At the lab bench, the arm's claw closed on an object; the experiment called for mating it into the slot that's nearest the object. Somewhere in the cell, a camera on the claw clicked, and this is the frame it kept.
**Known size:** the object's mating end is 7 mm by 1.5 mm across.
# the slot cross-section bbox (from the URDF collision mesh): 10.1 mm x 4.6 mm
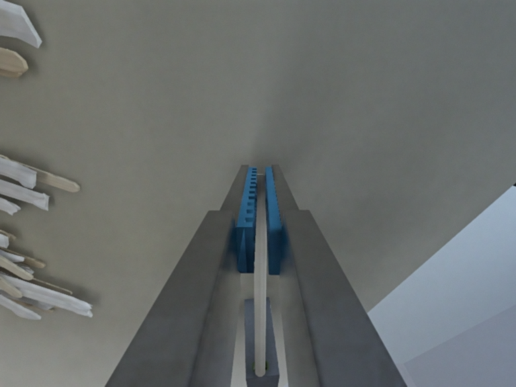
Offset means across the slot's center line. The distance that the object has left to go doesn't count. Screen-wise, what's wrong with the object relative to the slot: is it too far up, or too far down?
It's too far down on the screen.
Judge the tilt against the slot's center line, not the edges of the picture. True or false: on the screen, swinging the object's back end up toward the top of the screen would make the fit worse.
True
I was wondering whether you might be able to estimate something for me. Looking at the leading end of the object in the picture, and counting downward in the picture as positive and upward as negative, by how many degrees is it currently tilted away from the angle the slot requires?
+17°
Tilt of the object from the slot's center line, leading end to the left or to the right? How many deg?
left, 1°
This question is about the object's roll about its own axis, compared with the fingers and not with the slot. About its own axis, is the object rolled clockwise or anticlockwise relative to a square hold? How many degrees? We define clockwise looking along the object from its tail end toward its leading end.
anticlockwise, 1°
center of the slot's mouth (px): (260, 366)
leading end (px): (260, 375)
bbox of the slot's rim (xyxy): [253, 361, 267, 371]
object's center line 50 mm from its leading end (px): (260, 318)
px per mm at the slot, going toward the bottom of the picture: 1.9
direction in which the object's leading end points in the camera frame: [0.00, 0.97, 0.26]
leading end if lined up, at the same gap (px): (260, 364)
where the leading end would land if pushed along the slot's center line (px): (260, 377)
